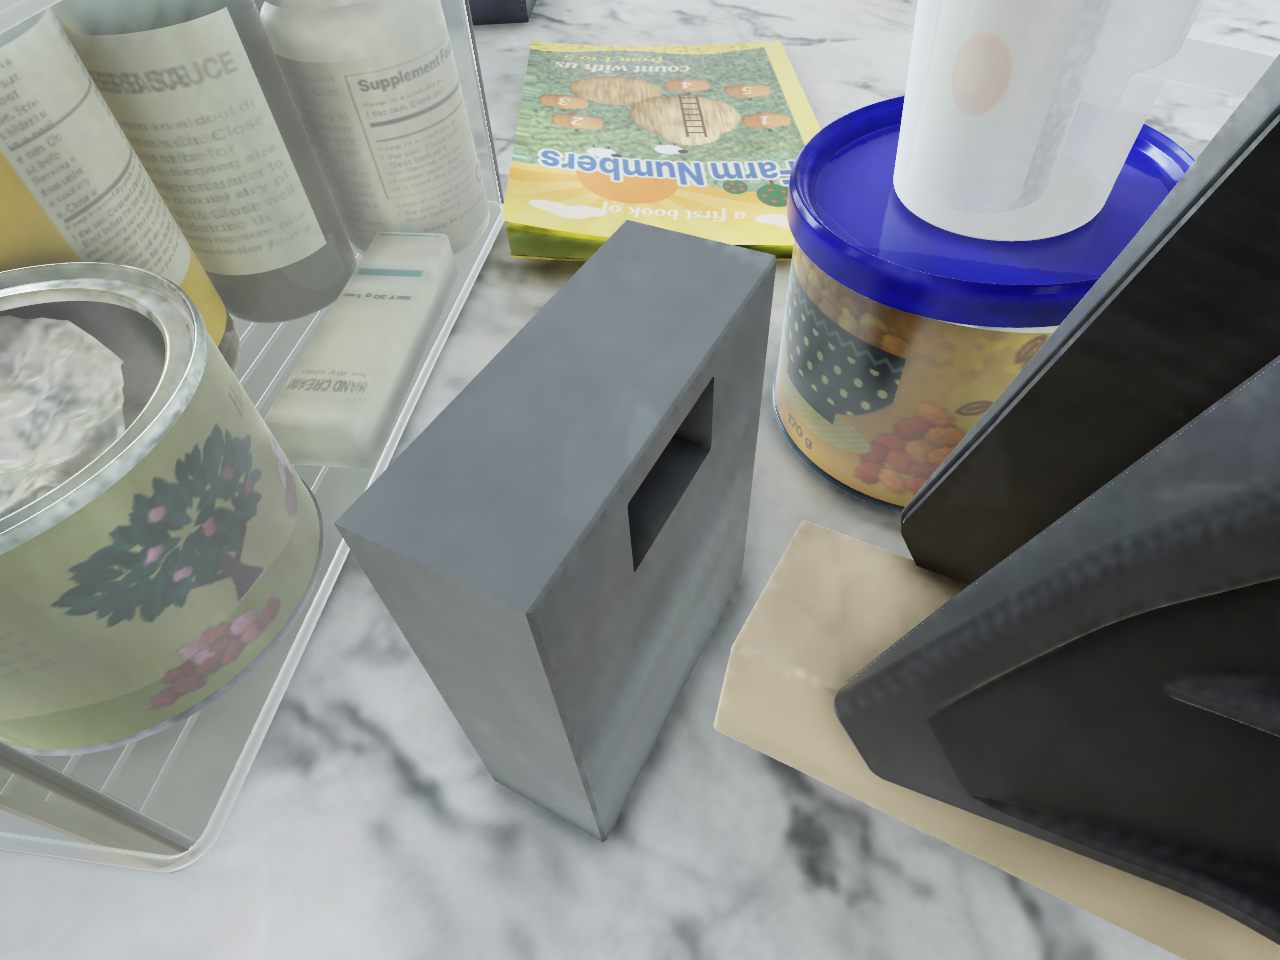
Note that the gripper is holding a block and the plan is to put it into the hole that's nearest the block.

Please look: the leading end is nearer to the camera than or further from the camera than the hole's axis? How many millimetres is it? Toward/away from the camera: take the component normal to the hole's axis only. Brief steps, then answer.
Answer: Leading end at (759, 617), hole at (674, 473)
Gap along the axis ≈ 18.5 mm
Pushed straight in, it lands at (626, 561)
Its miss has a component of 13.1 px nearer to the camera
Scale that way ≈ 2.25 px/mm
Offset = 13.1 / 2.25 = 5.8 mm
Final answer: 5.8 mm nearer
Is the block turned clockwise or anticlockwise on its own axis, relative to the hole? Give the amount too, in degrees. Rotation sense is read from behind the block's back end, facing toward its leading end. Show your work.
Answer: Across its leading end, its midline runs from (720, 690) to (791, 559)
Matched to the hole, that would run from (717, 705) to (795, 542)
So it's rolled about 15° clockwise
Final answer: 15° clockwise
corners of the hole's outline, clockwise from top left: (714, 374), (711, 448), (634, 573), (627, 504)
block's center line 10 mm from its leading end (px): (839, 651)
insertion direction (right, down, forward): [-0.88, -0.33, 0.33]
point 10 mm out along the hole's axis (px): (741, 497)
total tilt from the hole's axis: 0°
